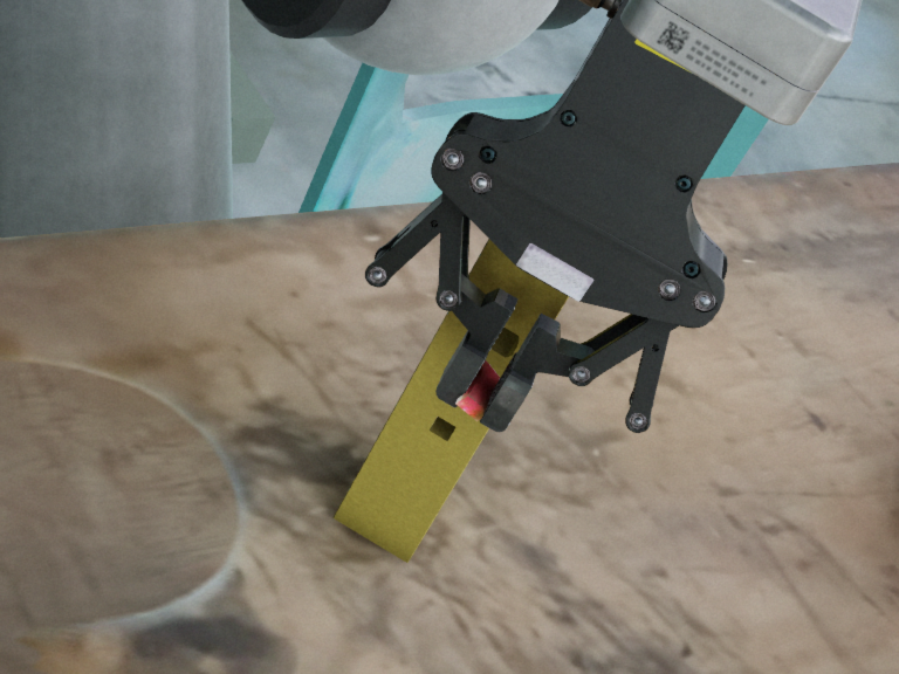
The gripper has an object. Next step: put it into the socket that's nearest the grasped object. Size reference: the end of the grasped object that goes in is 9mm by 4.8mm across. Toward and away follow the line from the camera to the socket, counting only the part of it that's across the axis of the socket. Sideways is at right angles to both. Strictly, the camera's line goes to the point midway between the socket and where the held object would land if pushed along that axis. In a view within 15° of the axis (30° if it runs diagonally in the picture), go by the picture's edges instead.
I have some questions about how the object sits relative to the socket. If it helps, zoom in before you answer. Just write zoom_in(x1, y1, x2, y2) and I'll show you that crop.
zoom_in(420, 300, 580, 460)
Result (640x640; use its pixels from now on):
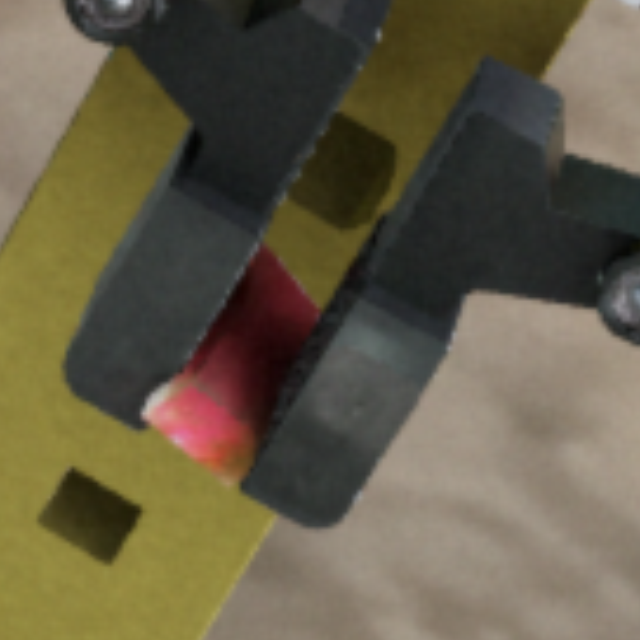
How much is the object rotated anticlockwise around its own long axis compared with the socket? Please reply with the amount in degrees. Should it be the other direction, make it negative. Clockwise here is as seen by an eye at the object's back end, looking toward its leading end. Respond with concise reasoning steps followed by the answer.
Across its leading end, its midline runs from [236, 233] to [306, 320]
Matched to the socket, that would run from [220, 249] to [322, 304]
So it's rolled about 26° clockwise
=> -26
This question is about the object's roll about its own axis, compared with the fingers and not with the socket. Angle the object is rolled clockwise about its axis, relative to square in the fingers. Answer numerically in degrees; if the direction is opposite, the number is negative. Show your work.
Across its leading end, its midline runs from [236, 233] to [306, 320]
Square in the fingers, that would run from [220, 248] to [322, 305]
So it's rolled about 25° clockwise
=> 25
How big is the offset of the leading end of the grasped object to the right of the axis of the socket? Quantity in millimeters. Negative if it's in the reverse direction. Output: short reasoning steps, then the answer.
Leading end at [271, 277], socket at [304, 150]
Gap along the axis ≈ 15.9 mm
Pushed straight in, it lands at [339, 168]
Its miss has a component of 38.6 px to the right
Scale that way ≈ 13.16 px/mm
Offset = 38.6 / 13.16 = 2.9 mm
=> 2.9
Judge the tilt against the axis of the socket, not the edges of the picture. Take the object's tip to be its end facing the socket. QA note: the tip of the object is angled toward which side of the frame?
Left
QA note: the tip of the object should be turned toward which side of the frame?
Right
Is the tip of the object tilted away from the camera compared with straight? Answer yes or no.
yes
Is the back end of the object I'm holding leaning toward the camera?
Yes.
